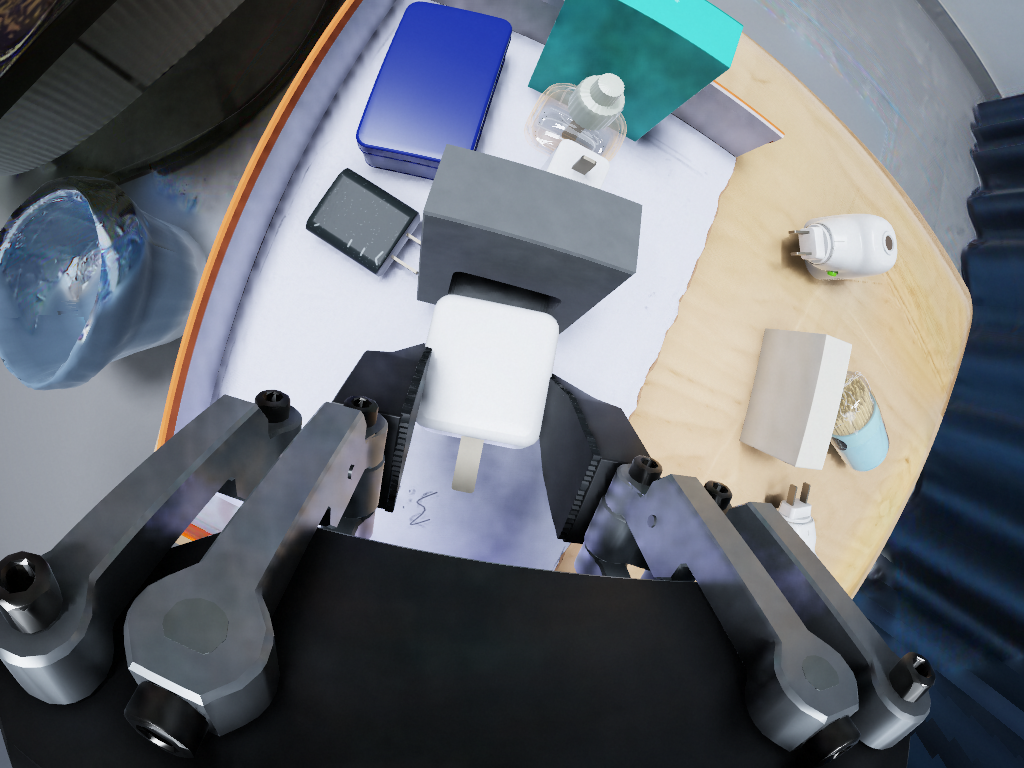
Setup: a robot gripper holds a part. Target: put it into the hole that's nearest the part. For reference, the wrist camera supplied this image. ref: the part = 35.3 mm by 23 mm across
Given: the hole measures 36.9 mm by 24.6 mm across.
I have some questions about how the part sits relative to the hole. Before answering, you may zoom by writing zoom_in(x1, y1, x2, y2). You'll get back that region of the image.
zoom_in(310, 110, 730, 530)
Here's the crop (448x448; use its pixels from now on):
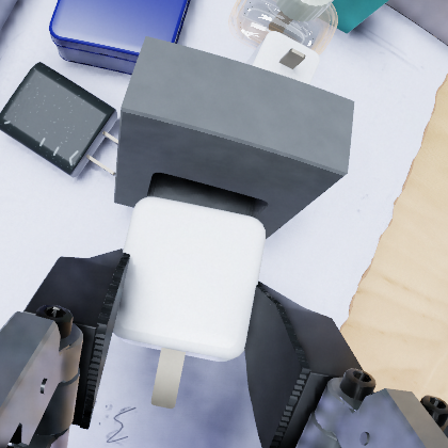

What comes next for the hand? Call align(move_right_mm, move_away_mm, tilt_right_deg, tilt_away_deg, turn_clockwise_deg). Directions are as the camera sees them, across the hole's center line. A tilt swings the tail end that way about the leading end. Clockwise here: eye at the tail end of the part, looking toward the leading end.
align(0.1, 18.7, -1, -1, 8)

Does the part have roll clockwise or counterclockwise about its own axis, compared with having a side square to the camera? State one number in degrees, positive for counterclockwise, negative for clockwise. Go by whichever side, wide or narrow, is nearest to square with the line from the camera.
1

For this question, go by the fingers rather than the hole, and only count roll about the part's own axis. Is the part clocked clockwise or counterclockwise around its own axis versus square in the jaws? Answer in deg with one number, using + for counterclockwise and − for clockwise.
6

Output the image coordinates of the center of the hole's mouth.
(205, 199)

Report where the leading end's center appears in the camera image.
(201, 216)

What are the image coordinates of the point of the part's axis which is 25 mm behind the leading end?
(183, 303)

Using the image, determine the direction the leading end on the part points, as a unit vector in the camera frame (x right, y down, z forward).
[0.19, -0.97, 0.18]

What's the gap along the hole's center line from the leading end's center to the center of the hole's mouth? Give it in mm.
12.5 mm

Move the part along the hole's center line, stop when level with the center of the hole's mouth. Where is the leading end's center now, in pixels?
(210, 176)

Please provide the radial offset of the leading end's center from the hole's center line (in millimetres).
18.7

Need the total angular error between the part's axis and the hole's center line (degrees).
1
